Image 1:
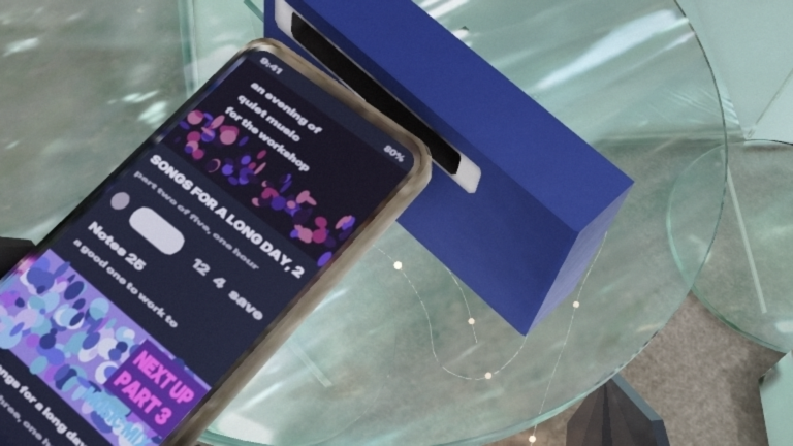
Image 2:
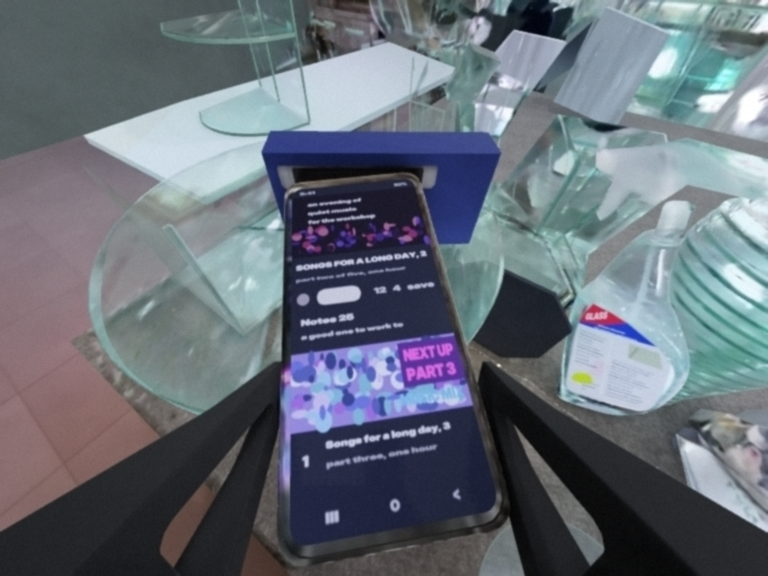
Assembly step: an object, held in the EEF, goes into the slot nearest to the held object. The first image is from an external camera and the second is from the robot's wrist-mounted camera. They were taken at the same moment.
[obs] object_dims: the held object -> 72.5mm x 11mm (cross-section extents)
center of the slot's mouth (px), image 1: [372, 92]
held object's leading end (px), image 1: [350, 97]
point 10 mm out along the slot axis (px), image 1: [348, 109]
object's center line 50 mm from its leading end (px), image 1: [238, 212]
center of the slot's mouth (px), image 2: [359, 177]
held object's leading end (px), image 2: [353, 184]
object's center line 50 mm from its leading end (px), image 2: [362, 259]
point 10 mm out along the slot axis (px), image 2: [359, 187]
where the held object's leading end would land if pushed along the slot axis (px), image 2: [353, 178]
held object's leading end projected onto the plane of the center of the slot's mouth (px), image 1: [364, 87]

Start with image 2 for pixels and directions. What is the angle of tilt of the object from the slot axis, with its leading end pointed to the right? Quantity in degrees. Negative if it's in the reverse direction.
-5.8

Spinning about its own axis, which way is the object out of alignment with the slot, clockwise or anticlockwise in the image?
It's out anticlockwise.

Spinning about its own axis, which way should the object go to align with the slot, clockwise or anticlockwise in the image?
It should go clockwise.

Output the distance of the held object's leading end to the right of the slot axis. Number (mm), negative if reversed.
-3.3

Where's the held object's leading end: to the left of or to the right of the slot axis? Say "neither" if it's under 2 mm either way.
left

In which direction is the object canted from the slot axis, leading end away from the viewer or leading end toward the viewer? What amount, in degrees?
toward, 10.6°

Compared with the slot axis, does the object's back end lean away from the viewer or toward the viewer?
away

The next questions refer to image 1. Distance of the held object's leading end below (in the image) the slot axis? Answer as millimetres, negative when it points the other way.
-2.7

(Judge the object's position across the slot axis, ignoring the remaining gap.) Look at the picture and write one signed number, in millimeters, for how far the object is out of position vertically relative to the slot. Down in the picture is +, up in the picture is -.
-2.7 mm

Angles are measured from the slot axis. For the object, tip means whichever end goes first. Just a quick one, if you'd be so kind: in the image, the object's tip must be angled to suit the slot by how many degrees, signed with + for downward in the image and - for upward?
+9.6°

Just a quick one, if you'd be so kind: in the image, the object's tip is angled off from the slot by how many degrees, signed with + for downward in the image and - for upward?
-9.6°
